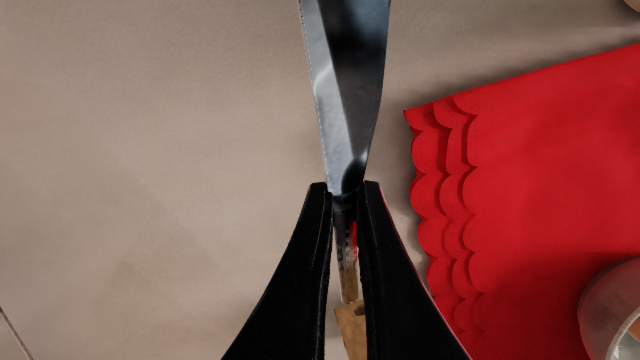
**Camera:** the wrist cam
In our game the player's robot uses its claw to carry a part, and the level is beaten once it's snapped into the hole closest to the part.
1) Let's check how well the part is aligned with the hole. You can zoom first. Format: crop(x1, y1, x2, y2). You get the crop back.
crop(300, 250, 400, 350)
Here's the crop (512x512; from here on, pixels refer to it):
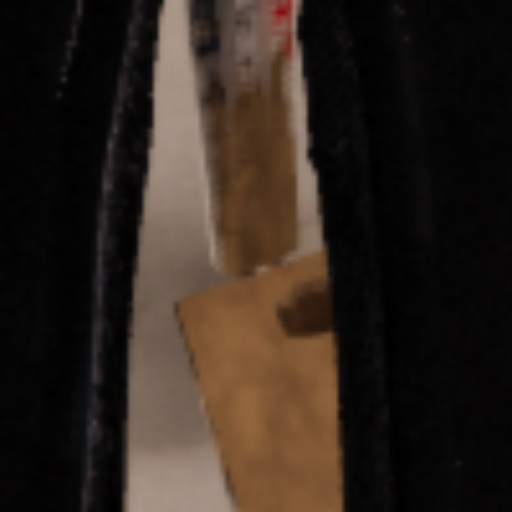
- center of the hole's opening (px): (327, 302)
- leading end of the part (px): (255, 255)
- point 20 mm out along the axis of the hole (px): (321, 237)
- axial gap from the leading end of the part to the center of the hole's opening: 22.3 mm
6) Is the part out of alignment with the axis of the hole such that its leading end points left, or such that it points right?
left
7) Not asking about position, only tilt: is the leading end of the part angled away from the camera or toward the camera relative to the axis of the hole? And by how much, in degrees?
away, 7.5°
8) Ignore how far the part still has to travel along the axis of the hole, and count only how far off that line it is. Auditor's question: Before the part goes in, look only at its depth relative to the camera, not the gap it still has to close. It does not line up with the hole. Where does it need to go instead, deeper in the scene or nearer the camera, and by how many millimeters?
Deeper in the scene, 2.5 mm
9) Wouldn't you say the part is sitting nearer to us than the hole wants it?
Yes
